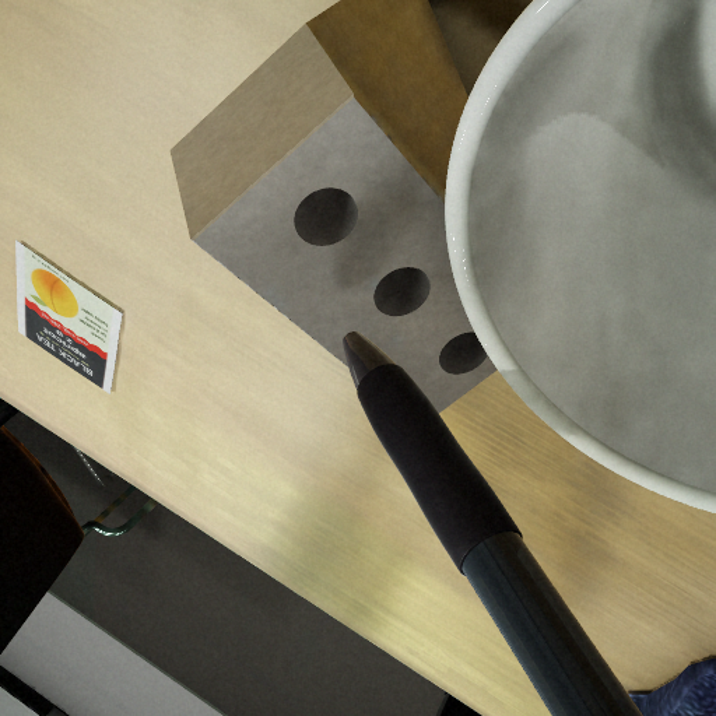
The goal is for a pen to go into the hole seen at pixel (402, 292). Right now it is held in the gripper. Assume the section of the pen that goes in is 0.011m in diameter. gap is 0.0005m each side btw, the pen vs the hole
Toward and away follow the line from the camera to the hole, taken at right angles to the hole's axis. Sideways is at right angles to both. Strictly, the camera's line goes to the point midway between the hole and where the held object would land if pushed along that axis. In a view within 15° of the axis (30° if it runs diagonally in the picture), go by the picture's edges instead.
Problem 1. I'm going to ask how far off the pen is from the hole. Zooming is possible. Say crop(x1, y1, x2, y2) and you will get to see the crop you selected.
crop(200, 230, 480, 510)
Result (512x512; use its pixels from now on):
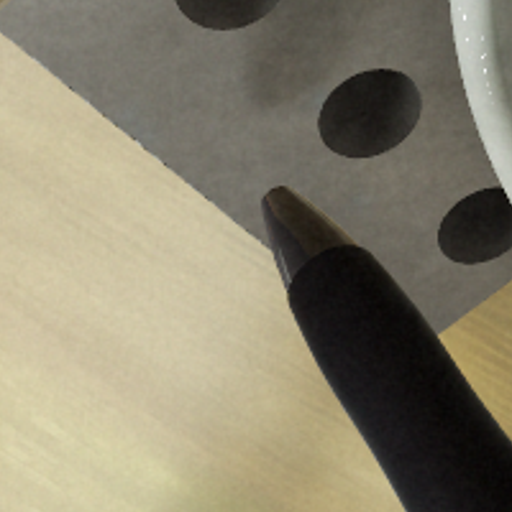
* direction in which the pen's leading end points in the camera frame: [-0.39, -0.62, 0.68]
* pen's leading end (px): x=277, y=199
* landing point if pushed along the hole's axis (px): x=252, y=143
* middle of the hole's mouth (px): x=370, y=114
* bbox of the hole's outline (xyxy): [318, 68, 421, 158]
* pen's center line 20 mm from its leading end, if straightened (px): x=333, y=327

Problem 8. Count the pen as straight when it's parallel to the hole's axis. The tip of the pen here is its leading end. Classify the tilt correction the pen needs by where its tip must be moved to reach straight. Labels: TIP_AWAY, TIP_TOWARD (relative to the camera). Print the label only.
TIP_AWAY

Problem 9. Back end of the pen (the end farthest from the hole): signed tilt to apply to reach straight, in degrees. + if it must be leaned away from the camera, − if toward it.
-4°
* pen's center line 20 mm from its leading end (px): x=358, y=323

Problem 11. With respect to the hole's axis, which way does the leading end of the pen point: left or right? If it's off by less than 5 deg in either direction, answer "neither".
left

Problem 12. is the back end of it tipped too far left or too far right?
right
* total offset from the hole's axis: 13.5 mm
